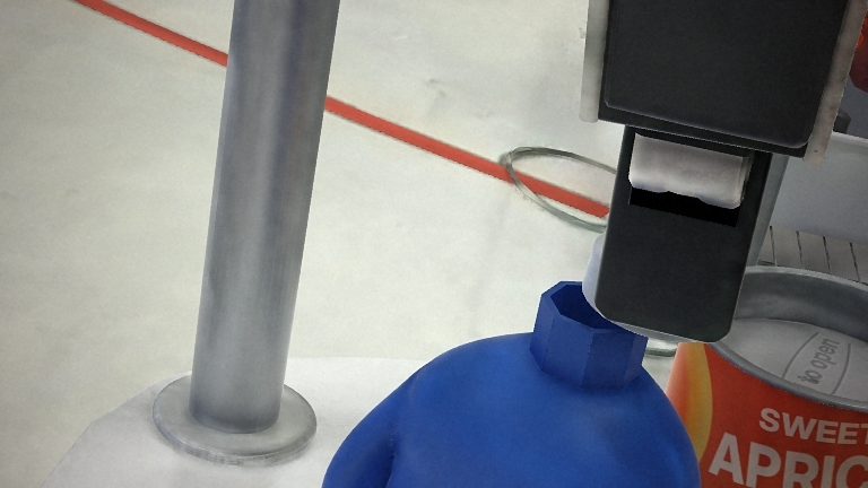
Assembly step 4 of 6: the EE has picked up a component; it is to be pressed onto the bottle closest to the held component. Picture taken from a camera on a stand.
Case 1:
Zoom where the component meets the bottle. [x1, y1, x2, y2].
[450, 138, 800, 488]
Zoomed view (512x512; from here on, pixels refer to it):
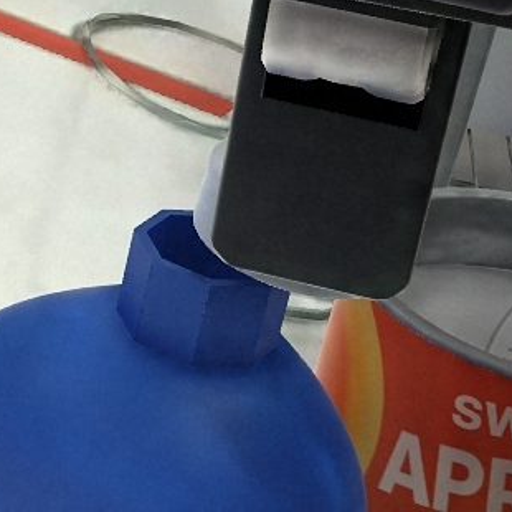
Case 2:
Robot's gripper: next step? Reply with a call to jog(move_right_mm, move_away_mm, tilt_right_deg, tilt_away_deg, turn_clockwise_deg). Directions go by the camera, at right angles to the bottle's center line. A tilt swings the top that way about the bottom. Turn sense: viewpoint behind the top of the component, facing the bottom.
jog(-8.8, 2.0, -2, 1, 0)
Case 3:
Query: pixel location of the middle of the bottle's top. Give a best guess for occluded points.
(216, 246)
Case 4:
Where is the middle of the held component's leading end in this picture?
(294, 245)
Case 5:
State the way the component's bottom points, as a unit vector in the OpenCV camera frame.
[-0.21, 0.87, 0.44]
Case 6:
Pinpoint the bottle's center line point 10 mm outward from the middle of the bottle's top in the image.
(234, 171)
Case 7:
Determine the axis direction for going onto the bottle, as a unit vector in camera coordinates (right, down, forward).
[-0.17, 0.89, 0.42]
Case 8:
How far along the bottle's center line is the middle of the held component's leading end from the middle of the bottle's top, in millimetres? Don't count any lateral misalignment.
3.6 mm
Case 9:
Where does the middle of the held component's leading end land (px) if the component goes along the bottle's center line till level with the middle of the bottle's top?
(287, 272)
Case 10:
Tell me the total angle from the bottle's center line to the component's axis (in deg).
3
